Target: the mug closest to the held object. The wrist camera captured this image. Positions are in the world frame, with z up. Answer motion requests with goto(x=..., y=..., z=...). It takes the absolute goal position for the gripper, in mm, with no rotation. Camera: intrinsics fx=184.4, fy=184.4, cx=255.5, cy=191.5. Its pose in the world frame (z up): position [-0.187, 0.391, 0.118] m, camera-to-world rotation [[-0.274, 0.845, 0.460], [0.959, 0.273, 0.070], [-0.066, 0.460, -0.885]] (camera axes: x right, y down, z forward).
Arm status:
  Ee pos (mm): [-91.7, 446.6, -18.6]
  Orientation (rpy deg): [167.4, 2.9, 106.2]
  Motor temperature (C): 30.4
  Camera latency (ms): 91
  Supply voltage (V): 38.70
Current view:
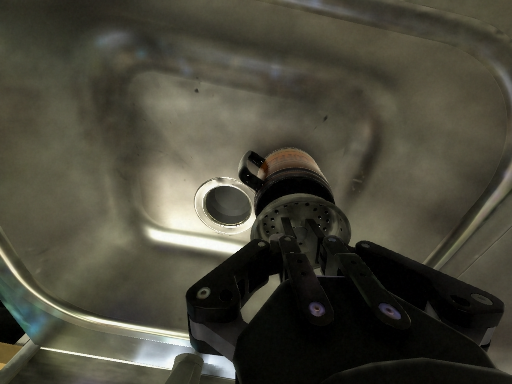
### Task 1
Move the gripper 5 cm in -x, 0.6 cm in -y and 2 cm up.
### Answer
goto(x=-141.7, y=440.6, z=1.4)
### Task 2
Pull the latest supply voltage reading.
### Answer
38.70 V
